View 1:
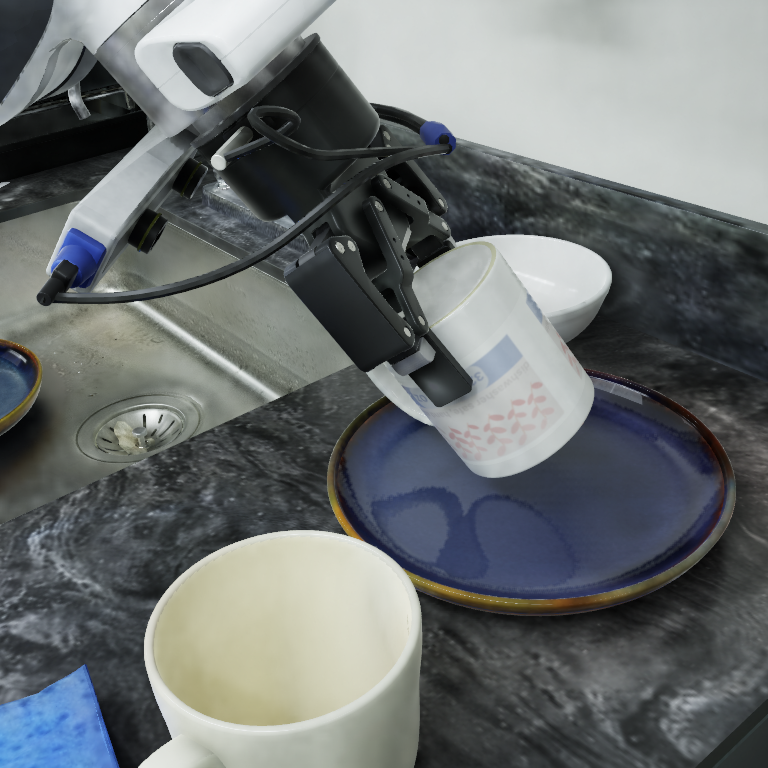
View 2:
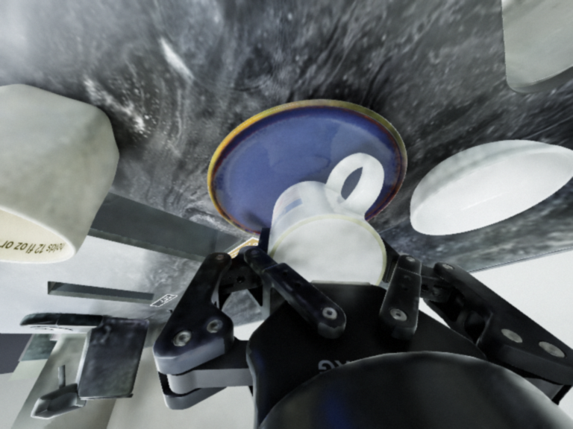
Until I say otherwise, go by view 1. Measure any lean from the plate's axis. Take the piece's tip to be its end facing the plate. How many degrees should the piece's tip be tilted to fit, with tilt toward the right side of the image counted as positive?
-32°

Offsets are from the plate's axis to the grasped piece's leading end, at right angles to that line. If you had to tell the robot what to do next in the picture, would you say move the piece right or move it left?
I'd say move it left.

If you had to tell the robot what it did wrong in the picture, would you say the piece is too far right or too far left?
I'd say it's too far right.

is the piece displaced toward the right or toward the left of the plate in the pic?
toward the right
